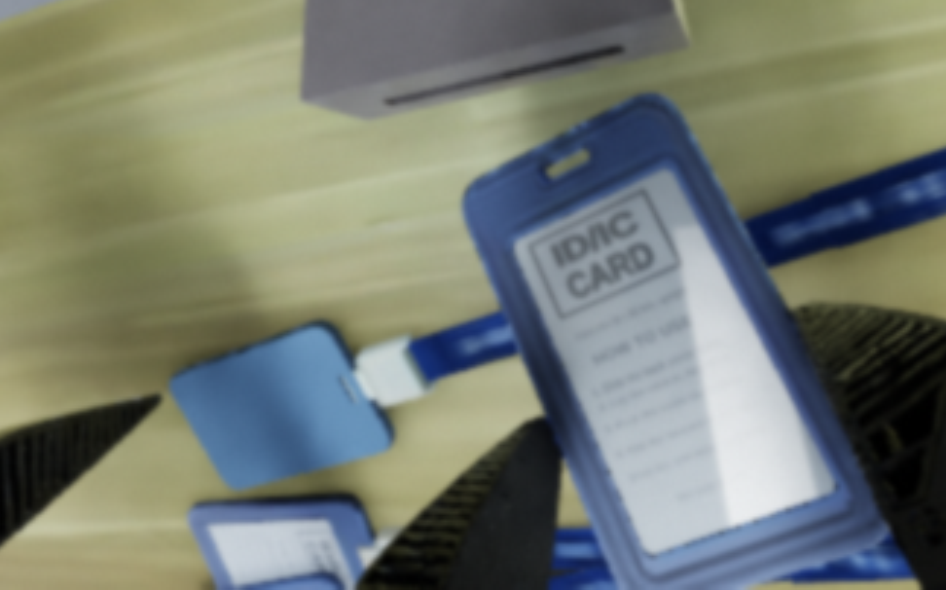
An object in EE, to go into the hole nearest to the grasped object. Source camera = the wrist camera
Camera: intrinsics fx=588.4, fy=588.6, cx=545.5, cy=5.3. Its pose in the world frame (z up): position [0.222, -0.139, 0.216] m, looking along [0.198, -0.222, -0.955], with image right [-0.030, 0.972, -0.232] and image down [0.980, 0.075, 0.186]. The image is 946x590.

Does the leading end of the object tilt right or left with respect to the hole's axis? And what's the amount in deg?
Left, 19 degrees

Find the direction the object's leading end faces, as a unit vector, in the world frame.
[-0.78, -0.55, -0.30]

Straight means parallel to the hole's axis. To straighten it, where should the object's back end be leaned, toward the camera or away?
It should be leaned toward the camera.

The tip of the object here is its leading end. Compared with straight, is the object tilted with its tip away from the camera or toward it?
It's tilted with its tip toward the camera.

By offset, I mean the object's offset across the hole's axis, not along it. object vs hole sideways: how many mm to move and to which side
13.7 mm, left

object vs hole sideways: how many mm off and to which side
13.7 mm, right

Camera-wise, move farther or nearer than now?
Nearer

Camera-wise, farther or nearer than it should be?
Farther

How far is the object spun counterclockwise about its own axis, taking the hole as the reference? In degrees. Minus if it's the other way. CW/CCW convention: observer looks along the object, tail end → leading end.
1

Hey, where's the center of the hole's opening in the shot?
(498, 77)

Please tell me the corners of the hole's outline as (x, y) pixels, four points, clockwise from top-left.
(379, 101), (621, 44), (626, 51), (392, 105)

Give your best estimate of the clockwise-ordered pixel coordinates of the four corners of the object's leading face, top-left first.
(462, 185), (648, 88), (651, 88), (469, 182)

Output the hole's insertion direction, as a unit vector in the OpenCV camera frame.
[-0.12, -0.91, 0.41]

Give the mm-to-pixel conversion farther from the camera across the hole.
1.1

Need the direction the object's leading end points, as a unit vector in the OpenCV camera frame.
[-0.44, -0.86, 0.26]

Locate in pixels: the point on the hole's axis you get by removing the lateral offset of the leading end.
(503, 133)

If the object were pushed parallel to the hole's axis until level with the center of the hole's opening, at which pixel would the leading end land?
(548, 85)

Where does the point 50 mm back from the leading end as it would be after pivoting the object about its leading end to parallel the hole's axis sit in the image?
(580, 340)

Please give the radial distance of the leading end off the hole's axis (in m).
0.0190 m

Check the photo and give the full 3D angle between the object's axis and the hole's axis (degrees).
20 degrees
